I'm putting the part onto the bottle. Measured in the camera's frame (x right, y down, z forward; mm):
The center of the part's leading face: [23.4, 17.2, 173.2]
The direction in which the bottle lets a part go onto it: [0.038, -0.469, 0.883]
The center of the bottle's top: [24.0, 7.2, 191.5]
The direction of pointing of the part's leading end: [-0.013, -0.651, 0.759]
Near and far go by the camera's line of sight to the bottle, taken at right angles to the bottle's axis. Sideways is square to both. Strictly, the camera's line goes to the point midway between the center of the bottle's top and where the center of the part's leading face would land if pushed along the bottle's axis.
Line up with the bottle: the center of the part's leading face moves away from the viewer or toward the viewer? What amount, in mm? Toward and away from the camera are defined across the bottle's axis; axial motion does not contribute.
0.3 mm toward
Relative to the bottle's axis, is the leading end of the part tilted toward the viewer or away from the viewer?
toward
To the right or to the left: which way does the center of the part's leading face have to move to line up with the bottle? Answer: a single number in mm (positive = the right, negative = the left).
-0.1
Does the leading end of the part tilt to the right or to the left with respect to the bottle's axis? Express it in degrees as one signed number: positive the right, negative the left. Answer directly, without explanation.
-0.5
